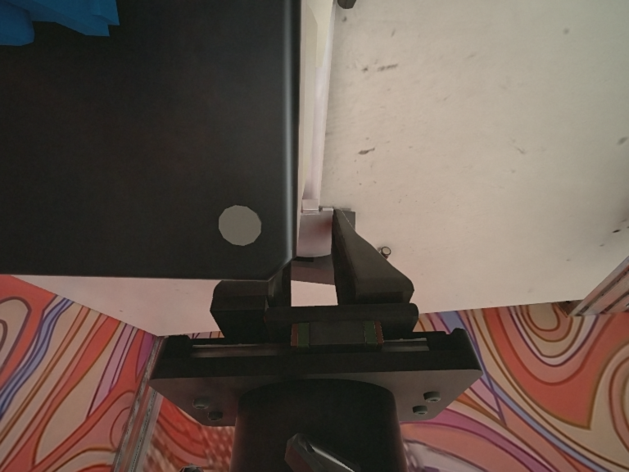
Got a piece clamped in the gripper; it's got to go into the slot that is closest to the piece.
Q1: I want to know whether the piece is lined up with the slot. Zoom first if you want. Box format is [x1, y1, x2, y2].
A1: [250, 180, 390, 320]
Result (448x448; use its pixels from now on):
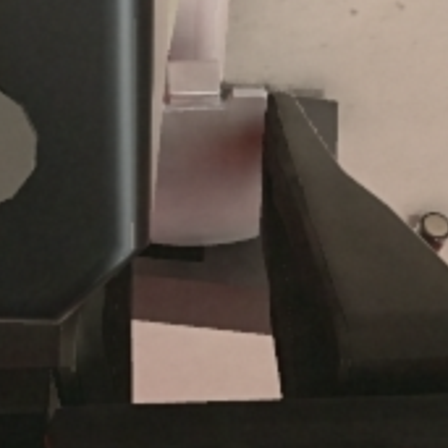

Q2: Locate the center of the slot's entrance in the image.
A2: [144, 246]

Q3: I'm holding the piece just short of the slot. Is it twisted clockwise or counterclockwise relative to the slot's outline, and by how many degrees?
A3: Counterclockwise, 8 degrees.

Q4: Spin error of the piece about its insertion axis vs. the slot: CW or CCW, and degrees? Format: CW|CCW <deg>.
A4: CCW 8

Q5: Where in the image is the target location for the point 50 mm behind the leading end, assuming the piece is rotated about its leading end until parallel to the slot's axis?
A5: [219, 102]

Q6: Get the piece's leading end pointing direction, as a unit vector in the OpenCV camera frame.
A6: [0.02, 0.47, 0.88]

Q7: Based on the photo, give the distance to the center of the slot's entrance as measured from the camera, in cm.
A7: 22.0 cm

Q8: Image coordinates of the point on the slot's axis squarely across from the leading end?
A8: [144, 243]

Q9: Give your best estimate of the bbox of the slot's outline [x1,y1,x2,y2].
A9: [84, 229, 204, 261]

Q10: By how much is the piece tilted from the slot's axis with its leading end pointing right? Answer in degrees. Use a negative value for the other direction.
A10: +4

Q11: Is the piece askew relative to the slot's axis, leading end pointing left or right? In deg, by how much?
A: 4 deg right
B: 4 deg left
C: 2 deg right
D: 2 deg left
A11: A

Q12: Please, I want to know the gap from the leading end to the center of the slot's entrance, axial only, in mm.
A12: 1.3 mm

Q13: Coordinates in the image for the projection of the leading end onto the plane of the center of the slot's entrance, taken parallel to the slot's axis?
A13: [203, 243]

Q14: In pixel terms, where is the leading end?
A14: [203, 240]

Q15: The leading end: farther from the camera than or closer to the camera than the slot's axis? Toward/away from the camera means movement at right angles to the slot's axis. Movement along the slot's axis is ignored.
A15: Farther

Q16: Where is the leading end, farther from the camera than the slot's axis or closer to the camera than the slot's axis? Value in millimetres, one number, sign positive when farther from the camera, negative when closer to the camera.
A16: +1.7

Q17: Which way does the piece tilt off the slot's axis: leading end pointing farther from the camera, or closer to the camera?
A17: Farther

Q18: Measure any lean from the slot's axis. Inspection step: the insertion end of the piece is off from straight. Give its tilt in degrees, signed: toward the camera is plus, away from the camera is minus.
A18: -7°

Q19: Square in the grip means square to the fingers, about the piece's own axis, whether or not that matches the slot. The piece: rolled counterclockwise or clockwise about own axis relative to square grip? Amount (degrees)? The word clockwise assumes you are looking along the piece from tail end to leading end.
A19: Counterclockwise, 1 deg

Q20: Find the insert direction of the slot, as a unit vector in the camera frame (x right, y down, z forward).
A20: [-0.06, 0.57, 0.82]
